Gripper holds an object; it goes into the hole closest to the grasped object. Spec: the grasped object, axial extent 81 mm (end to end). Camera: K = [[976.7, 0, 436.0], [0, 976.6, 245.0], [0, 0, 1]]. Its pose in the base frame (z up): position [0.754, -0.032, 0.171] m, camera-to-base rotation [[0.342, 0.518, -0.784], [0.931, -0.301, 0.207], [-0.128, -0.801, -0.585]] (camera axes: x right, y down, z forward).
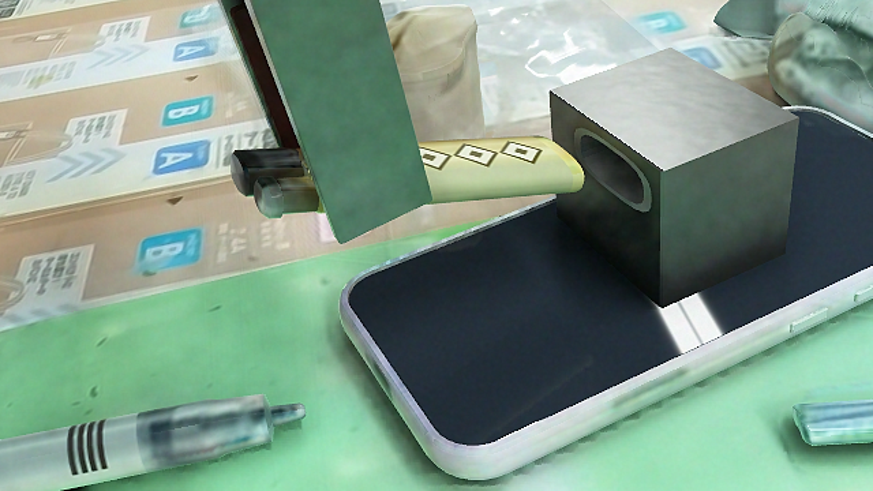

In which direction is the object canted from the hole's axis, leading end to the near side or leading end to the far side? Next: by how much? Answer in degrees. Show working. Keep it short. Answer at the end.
If it were straight, the object would be seen about 65° from end-on
It's seen about 56° from end-on
Its rear end leans 65 - 56 = 9° to the near side, so its leading end points to the far side
Answer: 9° to the far side
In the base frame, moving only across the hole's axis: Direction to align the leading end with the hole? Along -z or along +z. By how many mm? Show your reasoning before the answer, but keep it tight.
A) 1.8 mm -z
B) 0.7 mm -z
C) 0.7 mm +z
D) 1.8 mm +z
Move toward the bottom of the picture ≈ 5.9 mm, along [0.59, 0.06, -0.81]
Move to the far side ≈ -11.1 mm, along [-0.80, -0.08, -0.59]
z: 5.9 × -0.81 + -11.1 × -0.59 = 1.8 mm
Answer: D
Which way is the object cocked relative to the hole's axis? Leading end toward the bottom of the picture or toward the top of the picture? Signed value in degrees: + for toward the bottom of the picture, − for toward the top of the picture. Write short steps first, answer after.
Leading end at [560, 162]
50 mm back along its center line: [377, 175]
If it were straight, that would be at [379, 231]
The difference has a component of 52.0 px toward the top of the picture
At about 4.3 px/mm, that's 52.0 / 4.3 = 12.1 mm
Its rear end leans asin(12.1 / 50) = 14° that way, so its leading end points toward the bottom of the picture
Answer: +14
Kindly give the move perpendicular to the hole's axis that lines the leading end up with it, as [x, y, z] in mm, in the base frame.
[12.4, 1.2, 1.9]
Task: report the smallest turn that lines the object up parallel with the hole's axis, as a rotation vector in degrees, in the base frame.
[17, 2, 0]
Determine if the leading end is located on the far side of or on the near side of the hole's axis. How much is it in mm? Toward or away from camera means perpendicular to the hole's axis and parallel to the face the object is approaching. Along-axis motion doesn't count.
11.1 mm to the far side
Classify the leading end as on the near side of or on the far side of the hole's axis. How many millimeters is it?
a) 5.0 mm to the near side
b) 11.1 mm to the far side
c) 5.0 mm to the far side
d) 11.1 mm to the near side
b
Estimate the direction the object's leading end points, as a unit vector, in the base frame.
[-0.09, 0.95, -0.29]
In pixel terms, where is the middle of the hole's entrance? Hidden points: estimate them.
[610, 168]
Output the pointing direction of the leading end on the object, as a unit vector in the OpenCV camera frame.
[0.89, -0.10, 0.44]
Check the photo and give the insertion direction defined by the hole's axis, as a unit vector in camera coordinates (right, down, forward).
[0.89, -0.35, 0.28]
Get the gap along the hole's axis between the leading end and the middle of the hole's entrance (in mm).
6.7
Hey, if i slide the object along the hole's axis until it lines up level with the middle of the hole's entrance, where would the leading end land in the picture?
[583, 154]
